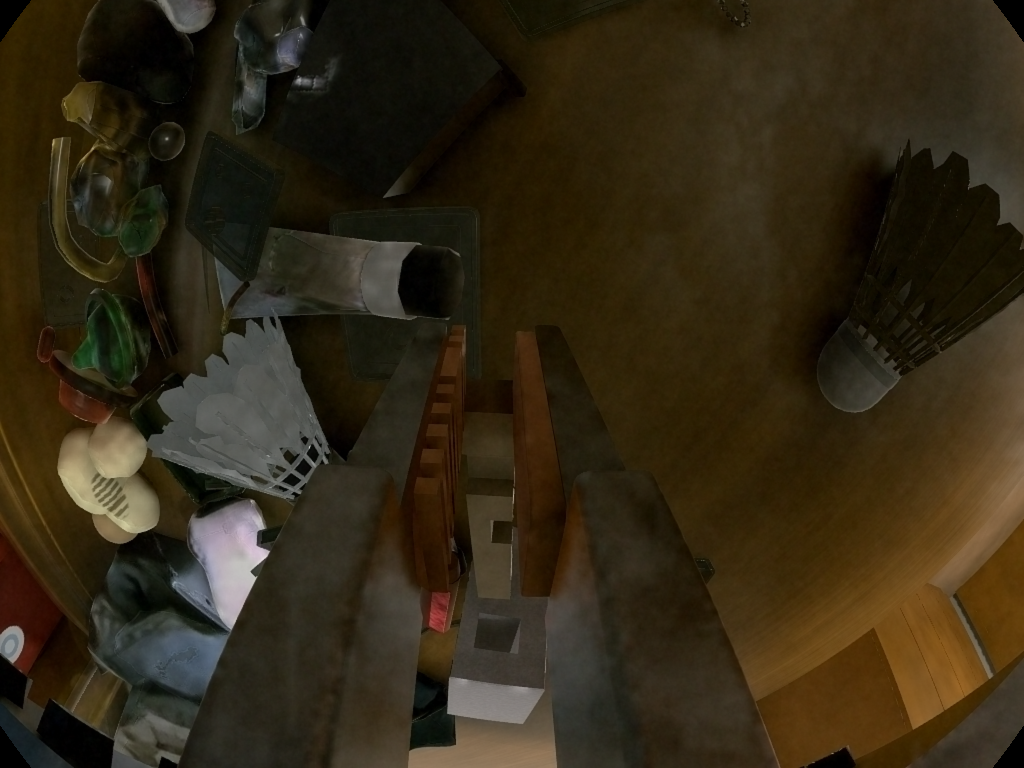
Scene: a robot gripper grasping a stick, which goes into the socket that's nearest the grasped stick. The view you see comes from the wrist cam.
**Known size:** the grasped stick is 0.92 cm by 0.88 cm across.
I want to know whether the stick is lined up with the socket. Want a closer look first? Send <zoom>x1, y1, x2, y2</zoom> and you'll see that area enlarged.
<zoom>370, 460, 590, 680</zoom>
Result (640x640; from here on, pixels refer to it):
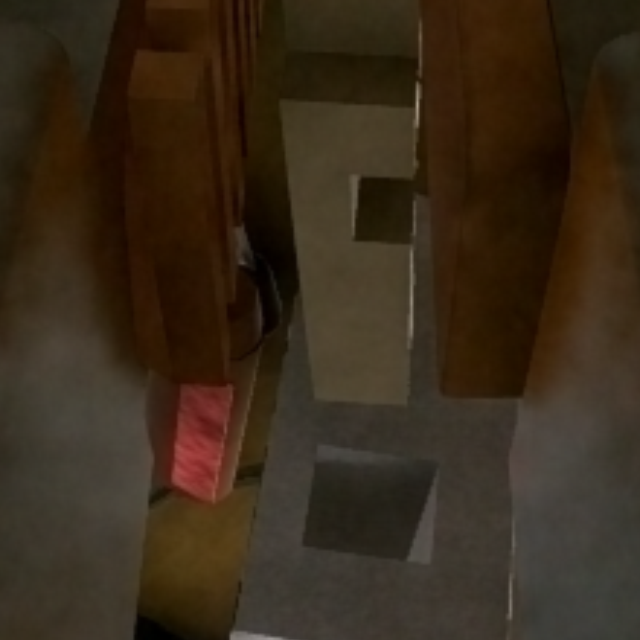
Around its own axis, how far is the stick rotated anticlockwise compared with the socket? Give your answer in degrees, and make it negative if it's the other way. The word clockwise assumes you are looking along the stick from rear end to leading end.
2
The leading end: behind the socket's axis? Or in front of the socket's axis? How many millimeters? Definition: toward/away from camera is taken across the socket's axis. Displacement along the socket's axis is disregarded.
behind, 5.4 mm
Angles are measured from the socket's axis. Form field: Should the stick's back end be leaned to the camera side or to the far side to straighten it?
The back end should be leaned 9° to the far side.
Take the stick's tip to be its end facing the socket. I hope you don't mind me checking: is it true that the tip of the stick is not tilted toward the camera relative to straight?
Yes
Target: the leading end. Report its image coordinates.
x=364, y=364
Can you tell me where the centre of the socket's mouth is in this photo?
x=372, y=503
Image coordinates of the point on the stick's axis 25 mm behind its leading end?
x=359, y=242
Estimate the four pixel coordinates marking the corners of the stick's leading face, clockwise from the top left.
x=322, y=323, x=411, y=329, x=407, y=405, x=314, y=399
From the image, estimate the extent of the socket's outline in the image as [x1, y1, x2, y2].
[301, 444, 439, 564]
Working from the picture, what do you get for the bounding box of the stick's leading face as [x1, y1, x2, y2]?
[314, 323, 411, 405]
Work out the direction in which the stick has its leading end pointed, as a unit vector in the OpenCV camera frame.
[-0.02, 0.79, 0.61]
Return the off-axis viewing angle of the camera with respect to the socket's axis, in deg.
28 deg
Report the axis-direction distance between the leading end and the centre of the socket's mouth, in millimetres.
20.1 mm
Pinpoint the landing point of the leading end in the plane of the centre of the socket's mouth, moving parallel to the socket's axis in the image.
x=345, y=456
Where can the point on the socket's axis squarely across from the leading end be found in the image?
x=394, y=415
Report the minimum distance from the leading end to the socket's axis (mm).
6.8 mm
